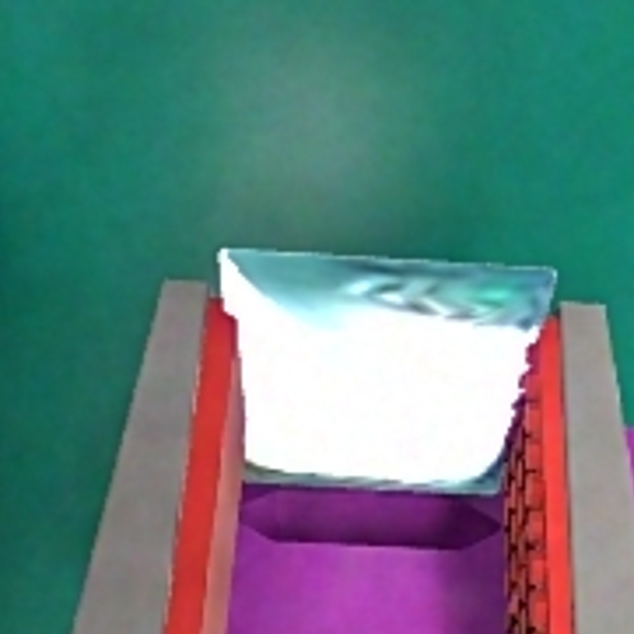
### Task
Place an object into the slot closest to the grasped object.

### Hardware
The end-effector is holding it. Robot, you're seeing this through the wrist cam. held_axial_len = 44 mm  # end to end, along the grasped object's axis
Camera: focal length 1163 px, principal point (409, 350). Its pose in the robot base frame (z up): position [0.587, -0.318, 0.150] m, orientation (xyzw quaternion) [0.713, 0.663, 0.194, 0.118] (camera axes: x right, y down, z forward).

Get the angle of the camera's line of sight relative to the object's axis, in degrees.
28.8°
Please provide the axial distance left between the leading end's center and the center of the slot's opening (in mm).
1.6 mm
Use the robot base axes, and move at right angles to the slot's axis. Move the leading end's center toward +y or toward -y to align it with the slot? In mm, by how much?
-y, 0.7 mm
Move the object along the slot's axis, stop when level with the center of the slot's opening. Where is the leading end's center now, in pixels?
(370, 493)
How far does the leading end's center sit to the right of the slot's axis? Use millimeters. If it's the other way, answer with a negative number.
0.0
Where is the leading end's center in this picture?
(370, 486)
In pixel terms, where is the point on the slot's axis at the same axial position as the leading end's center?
(368, 513)
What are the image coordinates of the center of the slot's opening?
(367, 520)
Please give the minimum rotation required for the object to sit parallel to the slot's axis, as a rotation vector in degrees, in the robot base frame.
[-1, -6, -1]
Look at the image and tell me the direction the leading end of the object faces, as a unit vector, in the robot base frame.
[0.87, -0.05, -0.49]
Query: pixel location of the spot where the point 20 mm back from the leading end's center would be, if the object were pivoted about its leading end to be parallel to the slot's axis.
(378, 384)
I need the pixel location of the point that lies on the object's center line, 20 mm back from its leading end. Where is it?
(378, 399)
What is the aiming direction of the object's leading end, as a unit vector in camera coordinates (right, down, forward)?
[-0.07, 0.58, 0.81]
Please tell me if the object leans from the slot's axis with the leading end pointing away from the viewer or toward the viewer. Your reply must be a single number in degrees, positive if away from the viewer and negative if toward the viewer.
5.9
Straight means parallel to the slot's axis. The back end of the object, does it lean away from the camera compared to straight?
No
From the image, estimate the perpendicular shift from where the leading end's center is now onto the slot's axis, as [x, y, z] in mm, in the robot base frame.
[1.5, -0.7, 3.6]
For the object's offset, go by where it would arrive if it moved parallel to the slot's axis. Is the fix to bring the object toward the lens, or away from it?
Toward the lens, 4.0 mm.
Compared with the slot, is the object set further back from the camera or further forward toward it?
Further back
